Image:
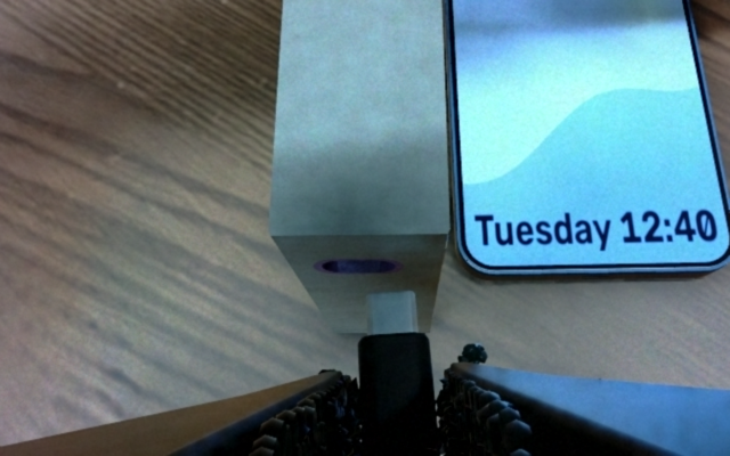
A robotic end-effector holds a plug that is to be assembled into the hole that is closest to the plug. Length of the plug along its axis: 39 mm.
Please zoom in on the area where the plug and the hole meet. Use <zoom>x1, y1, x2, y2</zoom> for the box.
<zoom>250, 196, 510, 456</zoom>
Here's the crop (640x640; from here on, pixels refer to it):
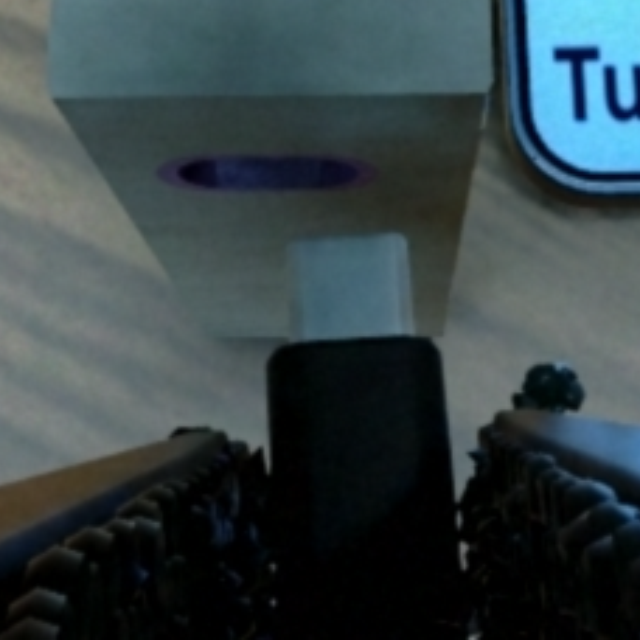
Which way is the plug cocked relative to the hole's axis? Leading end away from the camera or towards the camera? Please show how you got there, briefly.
If it were straight, the plug would be seen about 77° from end-on
It's seen about 71° from end-on
Its tail end leans 77 - 71 = 6° towards the camera, so its leading end points away from the camera
Answer: Away
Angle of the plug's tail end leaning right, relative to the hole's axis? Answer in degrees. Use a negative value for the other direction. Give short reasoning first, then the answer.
Leading end at (345, 240)
20 mm back along its center line: (366, 541)
If it were straight, that would be at (346, 544)
The difference has a component of 19.1 px right
At about 15.71 px/mm, that's 19.1 / 15.71 = 1.2 mm
Its tail end leans asin(1.2 / 20) = 3° that way, so its leading end points left
Answer: 3
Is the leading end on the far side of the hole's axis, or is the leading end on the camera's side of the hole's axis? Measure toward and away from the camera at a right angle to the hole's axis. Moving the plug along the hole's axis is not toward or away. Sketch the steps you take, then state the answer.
Leading end at (345, 240), hole at (267, 174)
Gap along the axis ≈ 5.7 mm
Pushed straight in, it lands at (345, 160)
Its miss has a component of 13.8 px towards the camera
Scale that way ≈ 3.85 px/mm
Offset = 13.8 / 3.85 = 3.6 mm
Answer: Camera's side
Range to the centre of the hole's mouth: 11.1 cm
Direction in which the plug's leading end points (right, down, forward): [-0.05, -0.91, 0.42]
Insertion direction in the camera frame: [0.01, -0.94, 0.33]
